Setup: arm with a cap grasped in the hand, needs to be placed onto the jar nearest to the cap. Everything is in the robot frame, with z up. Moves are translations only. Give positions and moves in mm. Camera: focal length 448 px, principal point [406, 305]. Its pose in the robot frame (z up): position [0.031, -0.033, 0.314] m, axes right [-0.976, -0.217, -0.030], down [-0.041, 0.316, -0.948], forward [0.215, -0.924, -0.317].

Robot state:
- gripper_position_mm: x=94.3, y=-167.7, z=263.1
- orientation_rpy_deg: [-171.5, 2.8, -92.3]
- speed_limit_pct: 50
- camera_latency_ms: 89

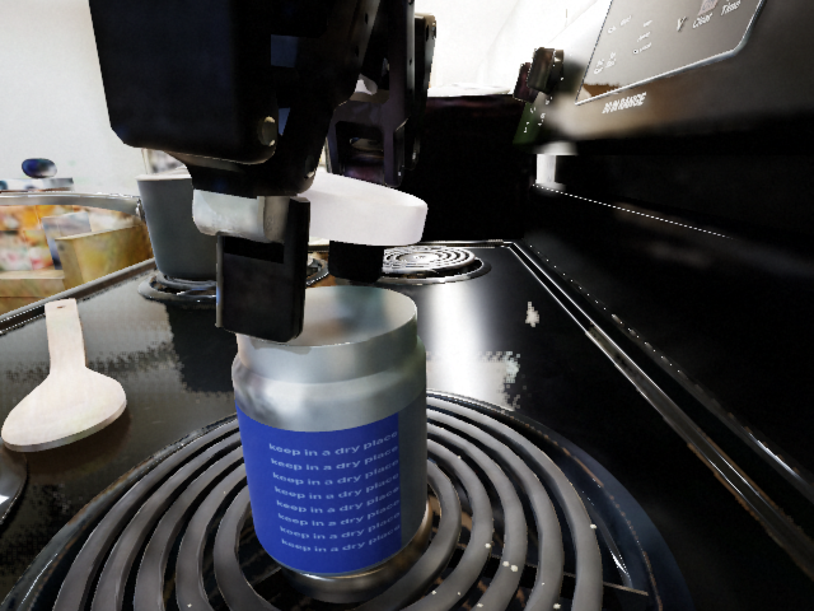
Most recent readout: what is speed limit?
50%
